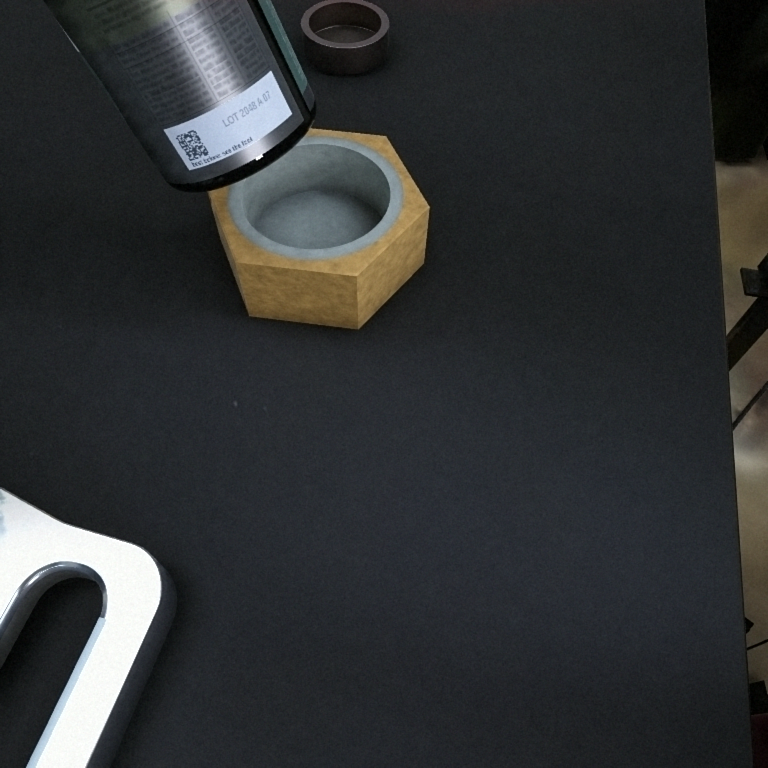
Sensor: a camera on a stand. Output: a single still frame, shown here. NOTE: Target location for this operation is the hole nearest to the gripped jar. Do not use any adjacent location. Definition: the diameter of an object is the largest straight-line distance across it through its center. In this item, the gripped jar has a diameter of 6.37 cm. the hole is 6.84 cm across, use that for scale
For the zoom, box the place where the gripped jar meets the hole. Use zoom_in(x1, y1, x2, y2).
zoom_in(0, 0, 470, 470)
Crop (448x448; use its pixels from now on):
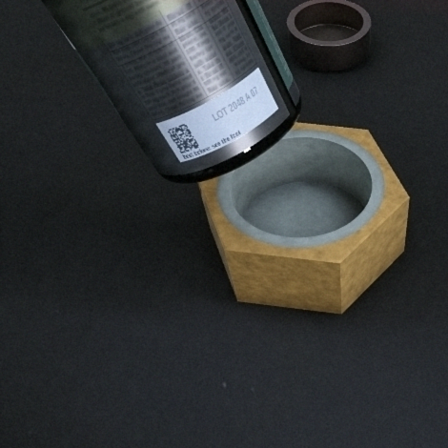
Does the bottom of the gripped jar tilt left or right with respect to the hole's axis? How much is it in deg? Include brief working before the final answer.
Bottom at (233, 141)
50 mm back along its center line: (160, 11)
If it were straight, that would be at (208, 15)
The difference has a component of 50.0 px left
At about 3.03 px/mm, that's 50.0 / 3.03 = 16.5 mm
Its top leans asin(16.5 / 50) = 19° that way, so its bottom points right
Answer: 19° right
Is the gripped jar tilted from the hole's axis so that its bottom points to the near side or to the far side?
Near side
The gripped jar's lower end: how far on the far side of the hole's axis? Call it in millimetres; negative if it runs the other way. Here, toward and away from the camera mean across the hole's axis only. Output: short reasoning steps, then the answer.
Bottom at (233, 141), hole at (301, 184)
Gap along the axis ≈ 45.3 mm
Pushed straight in, it lands at (250, 222)
Its miss has a component of 32.4 px to the near side
Scale that way ≈ 1.53 px/mm
Offset = 32.4 / 1.53 = 21.2 mm
Answer: -21.2
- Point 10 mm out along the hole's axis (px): (299, 168)
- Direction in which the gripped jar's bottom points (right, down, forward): [0.36, 0.66, 0.66]
